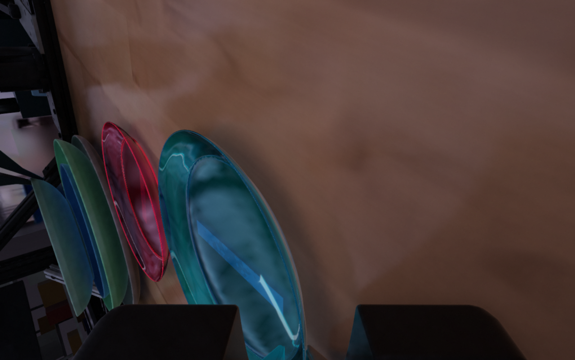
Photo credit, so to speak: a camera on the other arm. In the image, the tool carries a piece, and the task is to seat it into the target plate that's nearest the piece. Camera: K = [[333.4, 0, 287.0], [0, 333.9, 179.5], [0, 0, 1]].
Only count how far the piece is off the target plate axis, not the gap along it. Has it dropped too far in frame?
Yes
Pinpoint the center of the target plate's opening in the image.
(81, 231)
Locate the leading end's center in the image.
(81, 238)
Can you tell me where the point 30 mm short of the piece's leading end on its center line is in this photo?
(57, 246)
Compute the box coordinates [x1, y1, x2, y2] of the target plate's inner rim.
[60, 165, 104, 296]
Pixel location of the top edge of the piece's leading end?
(68, 198)
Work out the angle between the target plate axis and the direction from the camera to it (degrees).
86°
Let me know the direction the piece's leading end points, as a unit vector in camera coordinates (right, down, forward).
[0.77, -0.26, 0.58]
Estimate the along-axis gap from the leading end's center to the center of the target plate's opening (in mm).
2.5 mm
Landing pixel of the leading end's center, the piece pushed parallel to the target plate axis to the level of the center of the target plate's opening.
(83, 238)
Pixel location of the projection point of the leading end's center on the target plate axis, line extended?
(79, 232)
